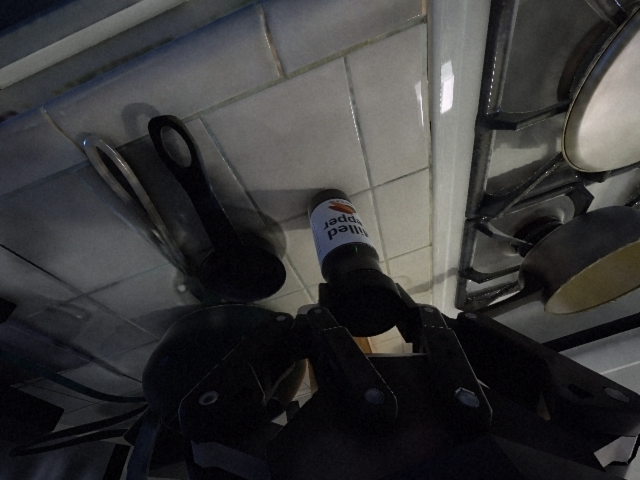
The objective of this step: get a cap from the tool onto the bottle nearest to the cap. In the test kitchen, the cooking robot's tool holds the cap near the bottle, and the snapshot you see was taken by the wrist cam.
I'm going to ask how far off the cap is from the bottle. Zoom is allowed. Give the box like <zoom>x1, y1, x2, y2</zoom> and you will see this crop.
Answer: <zoom>310, 220, 440, 350</zoom>
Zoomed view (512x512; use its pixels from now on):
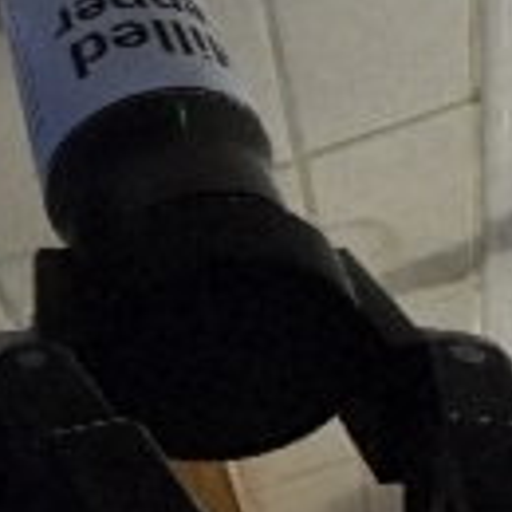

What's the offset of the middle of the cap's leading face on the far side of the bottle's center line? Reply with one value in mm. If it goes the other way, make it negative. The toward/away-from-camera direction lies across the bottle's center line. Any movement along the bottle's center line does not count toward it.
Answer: -5.1

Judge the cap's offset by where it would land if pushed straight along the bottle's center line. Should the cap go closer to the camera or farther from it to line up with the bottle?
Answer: Farther

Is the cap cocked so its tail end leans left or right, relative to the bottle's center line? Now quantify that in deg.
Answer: 6° left

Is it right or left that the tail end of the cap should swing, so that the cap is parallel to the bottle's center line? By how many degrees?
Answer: 6° right

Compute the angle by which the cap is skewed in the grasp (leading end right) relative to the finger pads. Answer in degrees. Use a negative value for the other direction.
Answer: 0

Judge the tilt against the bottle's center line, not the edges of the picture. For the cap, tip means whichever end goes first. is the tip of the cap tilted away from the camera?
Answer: yes

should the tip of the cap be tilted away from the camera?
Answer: no

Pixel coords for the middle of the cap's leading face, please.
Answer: (206, 303)

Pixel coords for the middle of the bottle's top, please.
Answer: (190, 270)

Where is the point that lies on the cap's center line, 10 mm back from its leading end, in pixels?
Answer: (216, 351)

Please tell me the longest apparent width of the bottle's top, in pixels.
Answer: 230

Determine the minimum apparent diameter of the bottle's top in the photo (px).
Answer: 138

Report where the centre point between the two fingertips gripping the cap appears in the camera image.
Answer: (186, 295)

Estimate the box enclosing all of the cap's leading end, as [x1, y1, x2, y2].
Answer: [68, 195, 345, 396]

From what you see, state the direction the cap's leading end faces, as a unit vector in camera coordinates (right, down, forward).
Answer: [-0.01, -0.52, 0.85]

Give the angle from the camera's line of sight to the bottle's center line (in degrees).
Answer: 54

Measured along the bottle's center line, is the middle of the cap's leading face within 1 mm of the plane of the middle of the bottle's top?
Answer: No

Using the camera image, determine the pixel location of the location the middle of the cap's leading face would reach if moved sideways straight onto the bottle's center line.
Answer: (209, 321)

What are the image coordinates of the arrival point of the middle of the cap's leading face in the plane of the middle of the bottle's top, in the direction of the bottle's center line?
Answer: (187, 252)
